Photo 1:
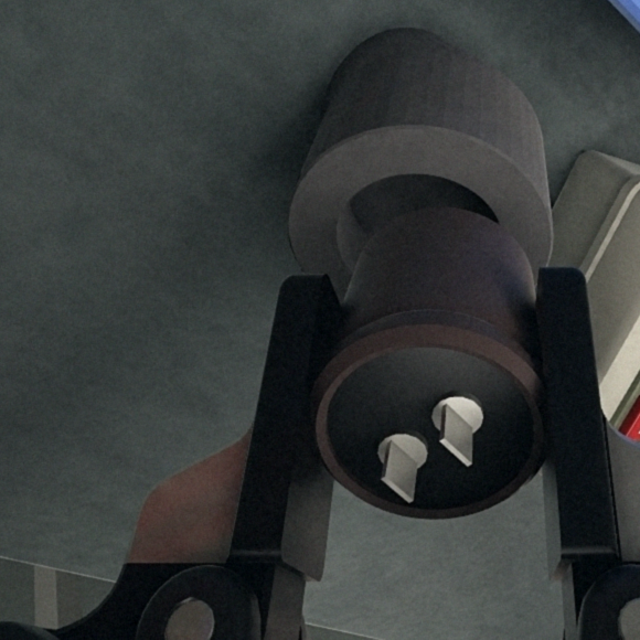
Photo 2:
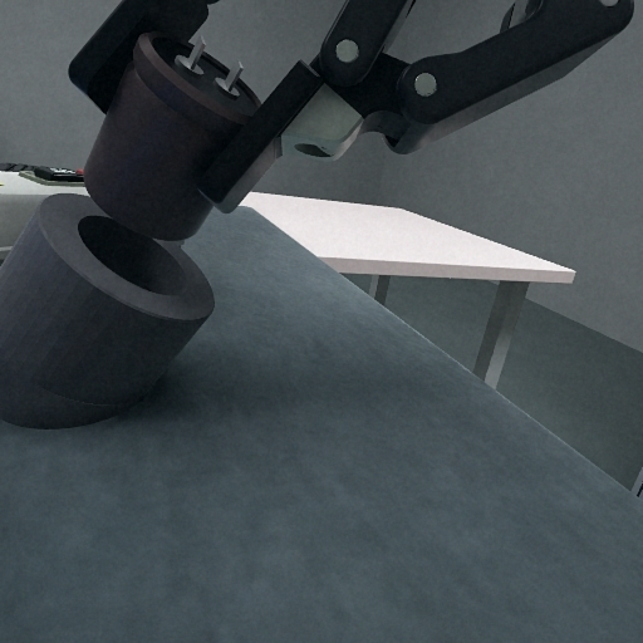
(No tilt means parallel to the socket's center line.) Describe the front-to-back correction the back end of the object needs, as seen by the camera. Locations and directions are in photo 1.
Leaning away from the camera
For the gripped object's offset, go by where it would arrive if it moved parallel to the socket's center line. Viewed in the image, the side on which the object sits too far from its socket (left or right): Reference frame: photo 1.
Right
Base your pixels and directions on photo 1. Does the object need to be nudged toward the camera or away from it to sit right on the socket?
Away from it
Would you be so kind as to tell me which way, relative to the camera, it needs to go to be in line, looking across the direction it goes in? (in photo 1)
Away from the camera
